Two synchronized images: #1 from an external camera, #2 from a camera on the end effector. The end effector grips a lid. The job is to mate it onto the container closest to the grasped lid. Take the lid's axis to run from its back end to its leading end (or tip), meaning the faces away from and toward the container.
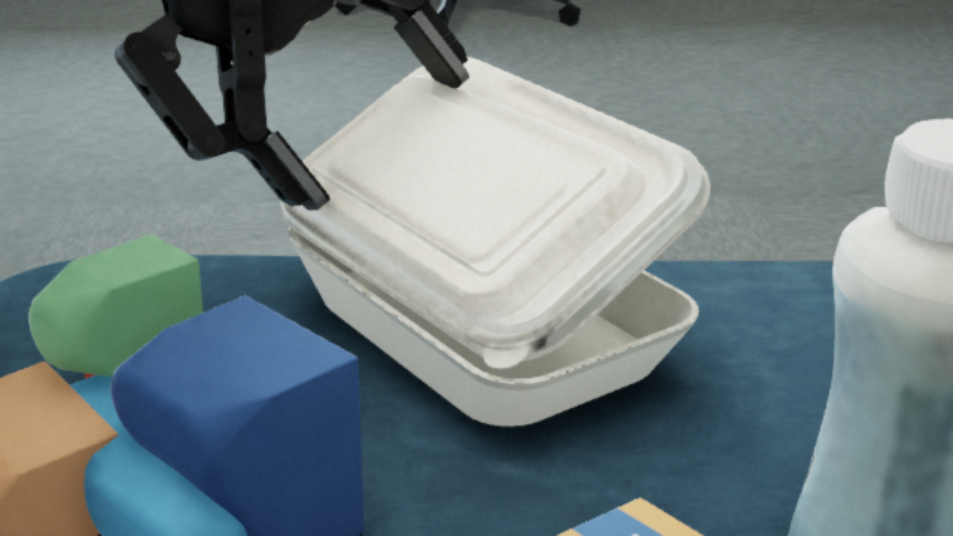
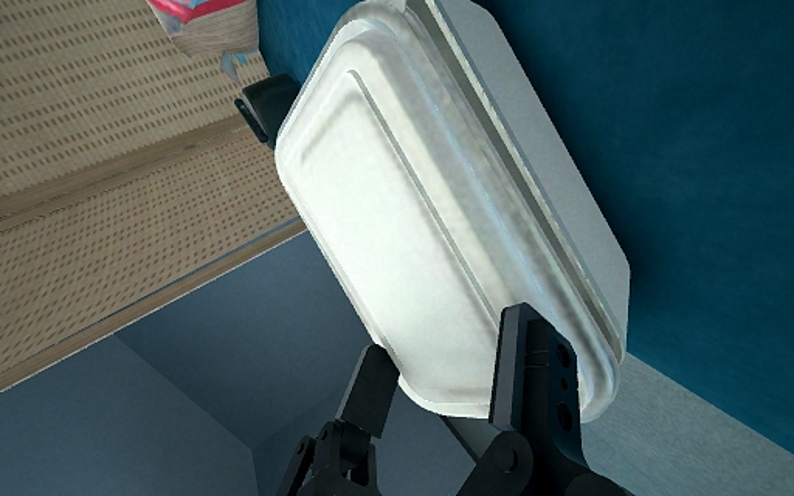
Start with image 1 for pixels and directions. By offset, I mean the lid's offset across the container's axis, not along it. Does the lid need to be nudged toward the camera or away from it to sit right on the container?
Toward it
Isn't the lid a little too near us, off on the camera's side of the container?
No
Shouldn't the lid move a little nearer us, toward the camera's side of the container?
Yes
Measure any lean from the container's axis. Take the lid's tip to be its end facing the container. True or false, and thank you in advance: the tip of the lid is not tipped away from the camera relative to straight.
False
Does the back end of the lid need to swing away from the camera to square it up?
Yes
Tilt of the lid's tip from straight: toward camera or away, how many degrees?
Away, 18°
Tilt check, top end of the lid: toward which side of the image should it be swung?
Right
